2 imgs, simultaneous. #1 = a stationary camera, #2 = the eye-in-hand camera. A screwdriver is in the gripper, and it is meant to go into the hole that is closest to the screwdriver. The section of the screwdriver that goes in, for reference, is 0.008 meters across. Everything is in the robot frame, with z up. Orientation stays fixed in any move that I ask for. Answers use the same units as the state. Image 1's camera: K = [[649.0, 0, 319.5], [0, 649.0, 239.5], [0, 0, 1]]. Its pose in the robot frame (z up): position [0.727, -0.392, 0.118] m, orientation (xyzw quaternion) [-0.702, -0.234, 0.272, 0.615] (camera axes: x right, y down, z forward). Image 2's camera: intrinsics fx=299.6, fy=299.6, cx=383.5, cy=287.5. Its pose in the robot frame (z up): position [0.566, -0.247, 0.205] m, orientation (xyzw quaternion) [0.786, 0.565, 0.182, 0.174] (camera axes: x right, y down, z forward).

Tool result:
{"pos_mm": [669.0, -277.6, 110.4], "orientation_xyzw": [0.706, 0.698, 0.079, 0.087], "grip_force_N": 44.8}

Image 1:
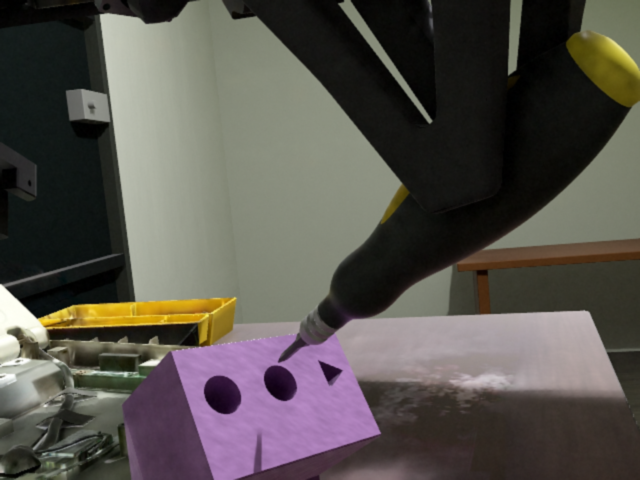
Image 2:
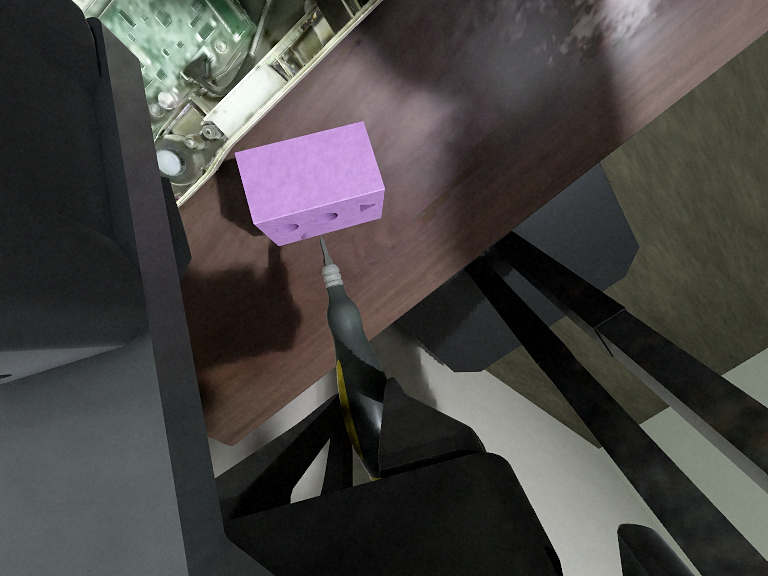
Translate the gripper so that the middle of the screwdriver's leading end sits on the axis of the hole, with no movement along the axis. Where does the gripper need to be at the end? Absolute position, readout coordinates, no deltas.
[671.0, -273.1, 107.5]
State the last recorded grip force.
44.8 N
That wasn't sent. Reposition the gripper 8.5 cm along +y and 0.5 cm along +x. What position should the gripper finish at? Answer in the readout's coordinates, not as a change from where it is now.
[674.0, -192.6, 110.4]
